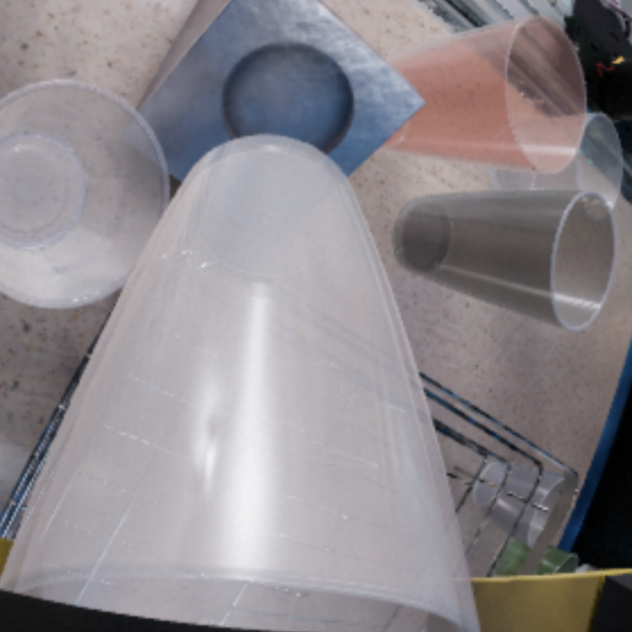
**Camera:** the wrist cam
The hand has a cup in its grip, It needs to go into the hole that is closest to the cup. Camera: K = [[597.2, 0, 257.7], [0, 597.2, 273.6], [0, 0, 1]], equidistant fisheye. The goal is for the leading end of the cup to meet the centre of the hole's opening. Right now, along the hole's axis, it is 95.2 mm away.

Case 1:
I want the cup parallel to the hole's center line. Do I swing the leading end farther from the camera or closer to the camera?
farther

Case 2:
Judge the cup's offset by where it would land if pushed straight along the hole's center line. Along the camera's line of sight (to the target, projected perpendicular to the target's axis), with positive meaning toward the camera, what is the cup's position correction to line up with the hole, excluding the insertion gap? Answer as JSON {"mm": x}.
{"mm": 5}

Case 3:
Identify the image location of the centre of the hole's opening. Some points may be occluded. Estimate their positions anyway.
(287,106)

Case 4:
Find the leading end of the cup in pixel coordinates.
(266,213)

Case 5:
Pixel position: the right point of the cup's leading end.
(355,215)

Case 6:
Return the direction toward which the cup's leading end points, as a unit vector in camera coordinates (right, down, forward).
[0.05, -0.62, 0.78]

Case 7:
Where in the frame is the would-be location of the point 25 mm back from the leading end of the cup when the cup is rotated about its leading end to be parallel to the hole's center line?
(264,254)

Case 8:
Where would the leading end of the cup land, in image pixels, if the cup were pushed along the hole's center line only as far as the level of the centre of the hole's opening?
(271,116)
